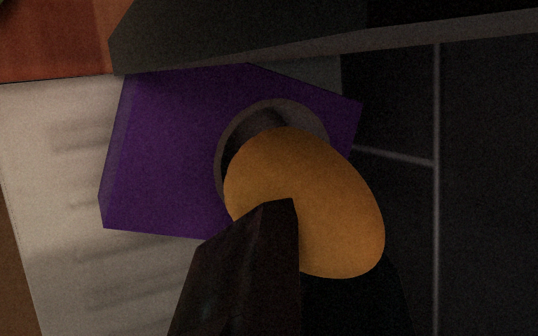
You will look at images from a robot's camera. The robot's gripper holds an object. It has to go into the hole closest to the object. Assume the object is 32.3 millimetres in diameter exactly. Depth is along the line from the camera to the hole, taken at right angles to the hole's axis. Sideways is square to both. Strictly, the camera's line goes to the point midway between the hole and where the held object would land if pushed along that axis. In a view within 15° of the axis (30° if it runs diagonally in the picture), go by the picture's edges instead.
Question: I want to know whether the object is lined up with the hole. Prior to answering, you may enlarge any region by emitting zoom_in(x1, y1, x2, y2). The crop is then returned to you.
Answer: zoom_in(110, 10, 430, 330)
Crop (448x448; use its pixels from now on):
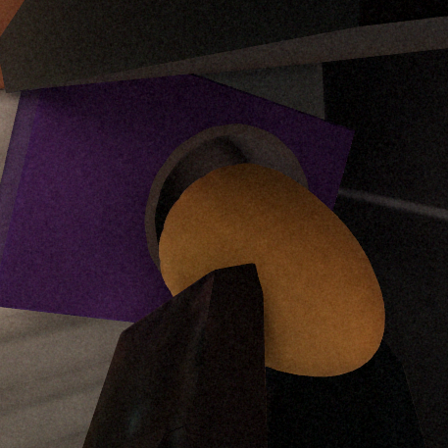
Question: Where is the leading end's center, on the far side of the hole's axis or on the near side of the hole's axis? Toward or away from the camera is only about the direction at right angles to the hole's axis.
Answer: near side
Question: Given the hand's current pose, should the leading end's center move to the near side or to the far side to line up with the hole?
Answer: far side
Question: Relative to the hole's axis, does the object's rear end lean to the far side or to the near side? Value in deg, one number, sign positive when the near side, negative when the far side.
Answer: 1
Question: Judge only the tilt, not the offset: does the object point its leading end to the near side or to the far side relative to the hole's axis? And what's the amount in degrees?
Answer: 1 degree to the far side
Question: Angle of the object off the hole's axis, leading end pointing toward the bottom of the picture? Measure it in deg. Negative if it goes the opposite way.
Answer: -6
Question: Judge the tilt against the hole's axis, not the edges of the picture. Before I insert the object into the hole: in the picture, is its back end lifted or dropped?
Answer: Dropped
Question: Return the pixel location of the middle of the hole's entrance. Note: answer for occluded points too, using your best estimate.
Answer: (233, 217)
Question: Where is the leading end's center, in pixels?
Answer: (238, 244)
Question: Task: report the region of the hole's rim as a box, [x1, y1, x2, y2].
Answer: [154, 134, 302, 295]
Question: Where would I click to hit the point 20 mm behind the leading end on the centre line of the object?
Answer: (284, 281)
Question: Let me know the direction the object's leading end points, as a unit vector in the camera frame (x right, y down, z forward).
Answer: [-0.36, -0.27, 0.89]
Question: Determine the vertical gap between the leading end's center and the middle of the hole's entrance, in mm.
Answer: 10.4
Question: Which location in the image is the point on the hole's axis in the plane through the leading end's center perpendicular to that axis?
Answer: (256, 226)
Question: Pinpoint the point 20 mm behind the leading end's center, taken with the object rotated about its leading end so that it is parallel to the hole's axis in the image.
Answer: (292, 270)
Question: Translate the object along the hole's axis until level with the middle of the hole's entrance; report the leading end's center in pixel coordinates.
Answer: (216, 233)
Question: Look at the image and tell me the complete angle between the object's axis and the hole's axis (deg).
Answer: 6
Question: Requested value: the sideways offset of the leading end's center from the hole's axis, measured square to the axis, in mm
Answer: 5.2
